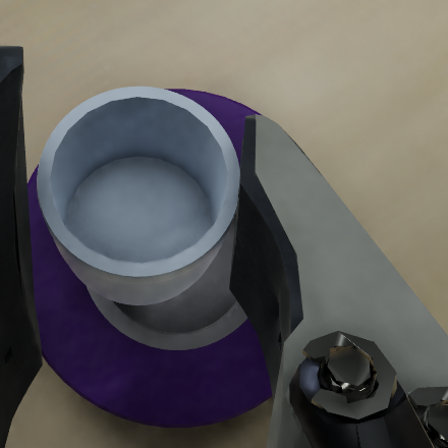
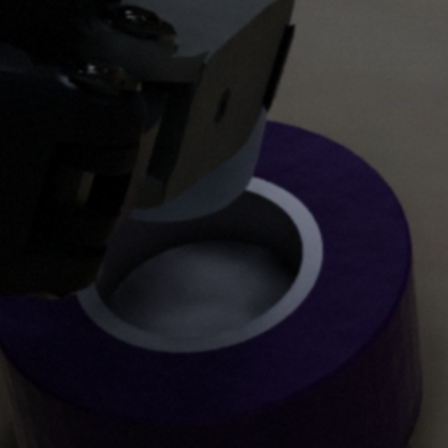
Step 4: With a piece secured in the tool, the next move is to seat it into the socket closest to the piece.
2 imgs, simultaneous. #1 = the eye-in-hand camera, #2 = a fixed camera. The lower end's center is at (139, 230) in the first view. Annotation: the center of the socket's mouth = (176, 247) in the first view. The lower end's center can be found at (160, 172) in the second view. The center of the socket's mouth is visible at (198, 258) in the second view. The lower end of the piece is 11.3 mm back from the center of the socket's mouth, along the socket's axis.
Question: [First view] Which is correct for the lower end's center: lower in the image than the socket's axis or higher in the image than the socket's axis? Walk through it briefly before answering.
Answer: Lower end at (139, 230), socket at (176, 247)
Gap along the axis ≈ 11.3 mm
Pushed straight in, it lands at (139, 238)
Its miss has a component of 9.1 px up in the image
Scale that way ≈ 5.84 px/mm
Offset = 9.1 / 5.84 = 1.6 mm
Answer: higher

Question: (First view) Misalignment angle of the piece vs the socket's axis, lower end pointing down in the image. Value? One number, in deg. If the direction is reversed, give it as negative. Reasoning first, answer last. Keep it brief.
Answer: Lower end at (139, 230)
20 mm back along its center line: (139, 183)
If it were straight, that would be at (139, 214)
The difference has a component of 32.1 px up in the image
At about 6.99 px/mm, that's 32.1 / 6.99 = 4.6 mm
Its back end leans asin(4.6 / 20) = 13° that way, so its lower end points down in the image
Answer: 13

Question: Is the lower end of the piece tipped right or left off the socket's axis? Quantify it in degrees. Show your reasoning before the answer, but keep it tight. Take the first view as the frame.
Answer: Lower end at (139, 230)
20 mm back along its center line: (139, 183)
If it were straight, that would be at (139, 214)
The difference has a component of 0.1 px left
At about 6.92 px/mm, that's 0.1 / 6.92 = 0.0 mm
Its back end leans asin(0.0 / 20) = 0° that way
Answer: 0°

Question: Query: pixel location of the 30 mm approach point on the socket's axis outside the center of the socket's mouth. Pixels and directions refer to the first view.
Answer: (183, 226)

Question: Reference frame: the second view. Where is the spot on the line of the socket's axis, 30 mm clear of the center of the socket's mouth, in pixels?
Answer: (170, 93)

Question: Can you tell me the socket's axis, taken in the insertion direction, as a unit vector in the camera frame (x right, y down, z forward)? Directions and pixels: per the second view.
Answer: [0.04, 0.76, 0.65]

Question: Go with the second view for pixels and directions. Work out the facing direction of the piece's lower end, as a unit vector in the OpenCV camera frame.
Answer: [-0.10, 0.86, 0.50]

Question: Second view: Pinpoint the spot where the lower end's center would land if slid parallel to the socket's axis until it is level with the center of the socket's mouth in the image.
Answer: (170, 232)

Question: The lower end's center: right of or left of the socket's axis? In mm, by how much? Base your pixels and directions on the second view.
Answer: left, 3.1 mm

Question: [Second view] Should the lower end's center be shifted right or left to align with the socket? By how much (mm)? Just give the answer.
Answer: right, 3.1 mm
